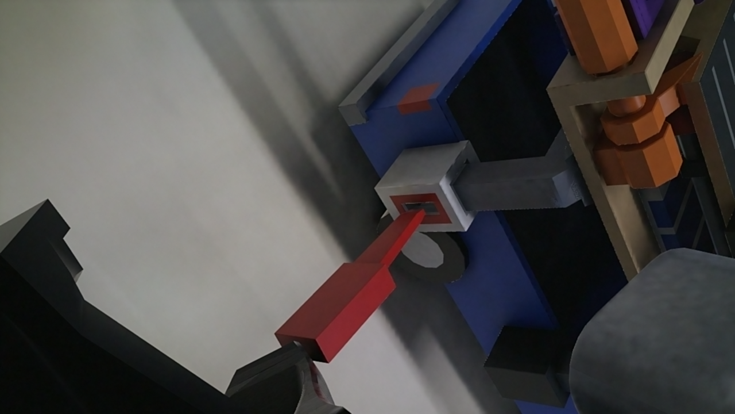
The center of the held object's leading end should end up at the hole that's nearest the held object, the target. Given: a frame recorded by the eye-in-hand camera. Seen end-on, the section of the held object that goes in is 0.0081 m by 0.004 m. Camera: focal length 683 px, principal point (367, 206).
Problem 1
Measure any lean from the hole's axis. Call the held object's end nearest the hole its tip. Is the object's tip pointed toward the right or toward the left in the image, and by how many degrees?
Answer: Toward the right, 6°
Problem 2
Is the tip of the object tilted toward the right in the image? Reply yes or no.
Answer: yes
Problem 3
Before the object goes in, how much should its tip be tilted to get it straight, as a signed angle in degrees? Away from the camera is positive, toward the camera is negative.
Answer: -5°
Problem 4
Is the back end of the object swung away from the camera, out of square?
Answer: No
